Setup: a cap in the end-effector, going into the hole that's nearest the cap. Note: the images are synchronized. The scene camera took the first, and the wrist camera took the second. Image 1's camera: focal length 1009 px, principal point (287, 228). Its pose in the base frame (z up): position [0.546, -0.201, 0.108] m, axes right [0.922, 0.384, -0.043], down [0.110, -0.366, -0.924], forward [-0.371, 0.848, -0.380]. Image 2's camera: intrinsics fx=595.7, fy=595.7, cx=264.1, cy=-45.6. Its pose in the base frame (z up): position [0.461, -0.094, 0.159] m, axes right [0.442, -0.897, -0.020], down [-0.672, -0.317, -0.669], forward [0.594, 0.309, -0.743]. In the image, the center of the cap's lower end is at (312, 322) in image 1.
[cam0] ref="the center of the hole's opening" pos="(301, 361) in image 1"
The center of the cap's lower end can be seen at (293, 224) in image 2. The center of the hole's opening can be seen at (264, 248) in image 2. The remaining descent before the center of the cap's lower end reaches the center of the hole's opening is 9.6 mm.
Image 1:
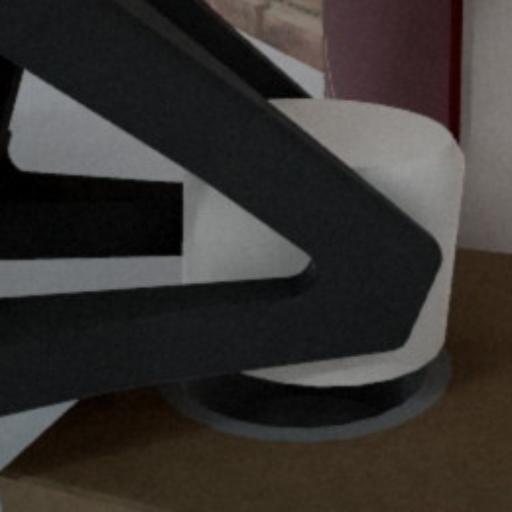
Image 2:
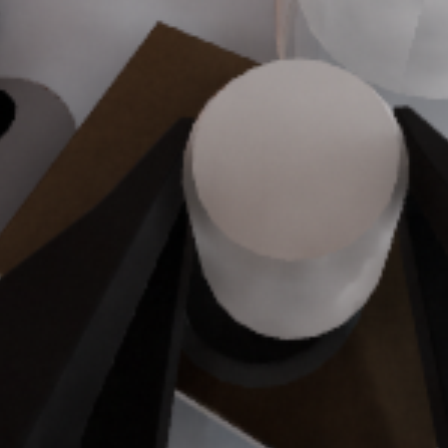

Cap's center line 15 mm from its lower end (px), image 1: (316, 225)
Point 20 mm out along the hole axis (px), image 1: (296, 241)
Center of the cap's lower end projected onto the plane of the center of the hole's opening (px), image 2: (292, 240)
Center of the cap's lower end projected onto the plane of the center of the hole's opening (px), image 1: (314, 379)
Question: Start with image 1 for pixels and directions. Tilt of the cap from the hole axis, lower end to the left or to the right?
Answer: Left
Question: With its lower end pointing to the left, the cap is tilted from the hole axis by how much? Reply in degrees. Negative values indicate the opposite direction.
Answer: 4.1
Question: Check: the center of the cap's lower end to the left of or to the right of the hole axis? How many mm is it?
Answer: Right, 1.9 mm
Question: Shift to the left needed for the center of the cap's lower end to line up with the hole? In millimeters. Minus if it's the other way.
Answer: 1.9
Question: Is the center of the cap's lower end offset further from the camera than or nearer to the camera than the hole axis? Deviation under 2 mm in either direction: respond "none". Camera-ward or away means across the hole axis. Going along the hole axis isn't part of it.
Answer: Nearer
